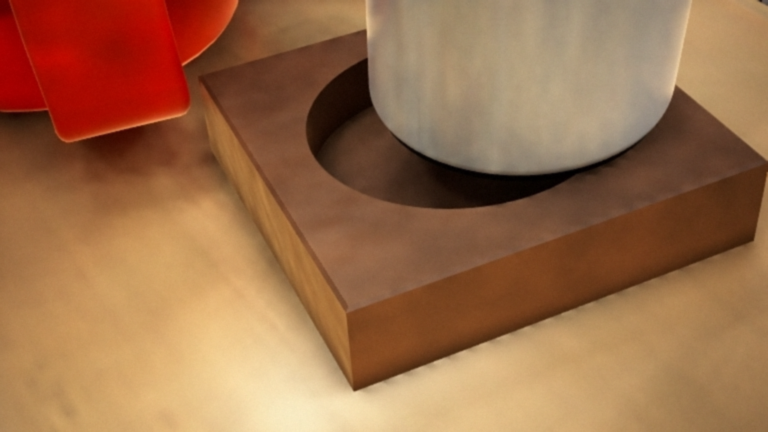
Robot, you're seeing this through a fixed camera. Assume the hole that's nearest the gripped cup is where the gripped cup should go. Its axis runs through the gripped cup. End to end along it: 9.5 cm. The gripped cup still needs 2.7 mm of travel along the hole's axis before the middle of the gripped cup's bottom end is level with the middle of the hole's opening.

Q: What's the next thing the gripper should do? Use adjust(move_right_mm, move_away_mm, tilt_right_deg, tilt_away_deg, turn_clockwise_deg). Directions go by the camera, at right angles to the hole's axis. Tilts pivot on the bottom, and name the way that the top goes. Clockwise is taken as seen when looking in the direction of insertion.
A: adjust(-13.8, -6.4, -1, 4, 0)
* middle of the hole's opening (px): (459, 114)
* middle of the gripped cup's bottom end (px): (519, 88)
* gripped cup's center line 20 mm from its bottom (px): (524, 16)
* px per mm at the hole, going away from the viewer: 2.5
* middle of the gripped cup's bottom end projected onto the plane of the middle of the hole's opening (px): (519, 98)
